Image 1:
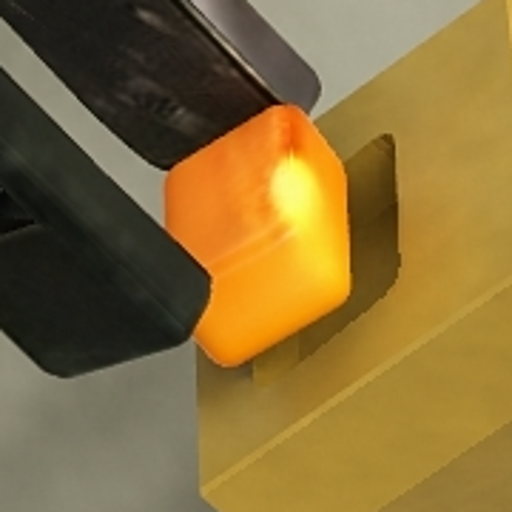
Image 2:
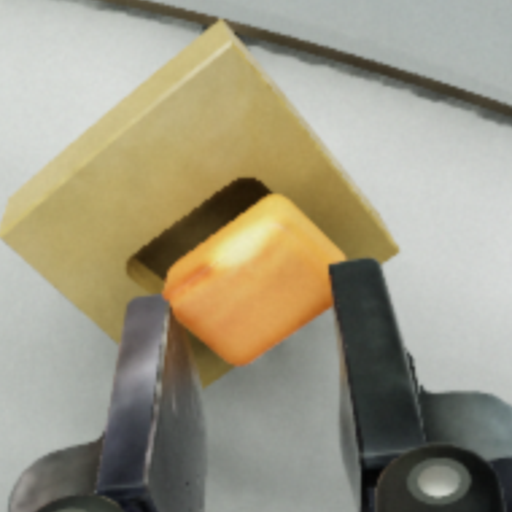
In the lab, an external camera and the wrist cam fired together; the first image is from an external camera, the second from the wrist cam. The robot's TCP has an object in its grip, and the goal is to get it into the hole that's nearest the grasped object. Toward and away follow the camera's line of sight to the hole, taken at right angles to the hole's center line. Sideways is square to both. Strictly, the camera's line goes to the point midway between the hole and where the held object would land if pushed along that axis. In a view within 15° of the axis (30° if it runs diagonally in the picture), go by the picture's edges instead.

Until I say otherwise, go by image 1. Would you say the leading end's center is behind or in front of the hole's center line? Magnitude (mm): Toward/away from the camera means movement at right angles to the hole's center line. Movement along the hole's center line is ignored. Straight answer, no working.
in front, 2.4 mm
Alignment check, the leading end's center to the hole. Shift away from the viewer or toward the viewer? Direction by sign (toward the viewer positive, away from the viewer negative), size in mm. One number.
-2.4
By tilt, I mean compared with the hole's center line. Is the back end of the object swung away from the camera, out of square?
No
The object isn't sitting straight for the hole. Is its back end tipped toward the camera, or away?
Toward
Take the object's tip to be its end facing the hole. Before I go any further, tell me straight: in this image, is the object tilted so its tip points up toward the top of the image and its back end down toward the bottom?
No
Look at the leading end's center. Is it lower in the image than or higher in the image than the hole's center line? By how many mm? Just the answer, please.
lower, 3.3 mm
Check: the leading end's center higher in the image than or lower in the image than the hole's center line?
lower
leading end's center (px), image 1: (291, 275)
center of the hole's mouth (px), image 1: (324, 259)
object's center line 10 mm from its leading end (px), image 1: (237, 210)
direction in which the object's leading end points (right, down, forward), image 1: [0.53, 0.62, 0.58]
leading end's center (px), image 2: (255, 262)
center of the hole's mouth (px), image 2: (226, 258)
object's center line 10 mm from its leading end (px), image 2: (258, 289)
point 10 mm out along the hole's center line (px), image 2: (233, 293)
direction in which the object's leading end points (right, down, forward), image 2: [0.01, -0.43, 0.90]
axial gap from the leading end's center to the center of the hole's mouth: 3.1 mm
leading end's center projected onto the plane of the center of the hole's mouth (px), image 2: (252, 252)
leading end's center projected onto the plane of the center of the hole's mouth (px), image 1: (312, 292)
